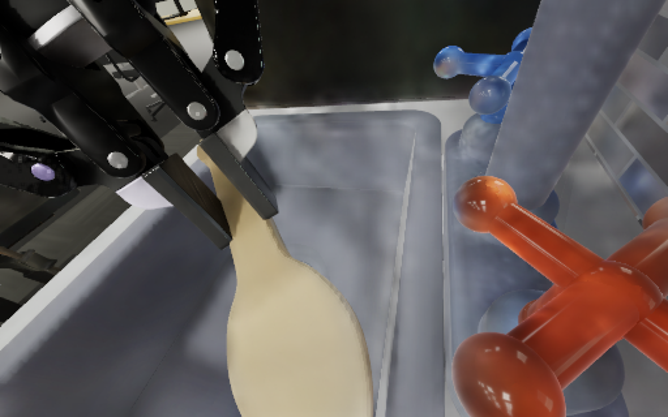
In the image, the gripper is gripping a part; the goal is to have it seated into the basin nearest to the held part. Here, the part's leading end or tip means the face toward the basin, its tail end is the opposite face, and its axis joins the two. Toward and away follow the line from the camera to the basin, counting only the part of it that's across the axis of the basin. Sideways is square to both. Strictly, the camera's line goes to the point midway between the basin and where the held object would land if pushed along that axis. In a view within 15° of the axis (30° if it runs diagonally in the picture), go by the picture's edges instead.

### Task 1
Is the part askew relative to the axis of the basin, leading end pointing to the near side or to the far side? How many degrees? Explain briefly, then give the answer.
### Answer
Leading end at (254, 237)
10 mm back along its center line: (240, 228)
If it were straight, that would be at (244, 223)
The difference has a component of 1.5 px to the near side
At about 1.61 px/mm, that's 1.5 / 1.61 = 0.9 mm
Its tail end leans asin(0.9 / 10) = 5° that way, so its leading end points to the far side
Final answer: 5 degrees to the far side
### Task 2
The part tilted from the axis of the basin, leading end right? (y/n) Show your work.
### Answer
Leading end at (254, 237)
10 mm back along its center line: (240, 228)
If it were straight, that would be at (244, 223)
The difference has a component of 5.8 px left
At about 2.59 px/mm, that's 5.8 / 2.59 = 2.2 mm
Its tail end leans asin(2.2 / 10) = 13° that way, so its leading end points right
Final answer: Yes
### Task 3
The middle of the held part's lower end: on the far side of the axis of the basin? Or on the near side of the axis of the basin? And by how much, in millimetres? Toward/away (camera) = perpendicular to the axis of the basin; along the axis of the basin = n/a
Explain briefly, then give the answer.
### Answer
Leading end at (254, 237), basin at (263, 223)
Gap along the axis ≈ 17.7 mm
Pushed straight in, it lands at (268, 259)
Its miss has a component of 33.1 px to the near side
Scale that way ≈ 1.37 px/mm
Offset = 33.1 / 1.37 = 24.2 mm
Final answer: 24.2 mm to the near side
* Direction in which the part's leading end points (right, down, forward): [0.30, 0.49, 0.82]
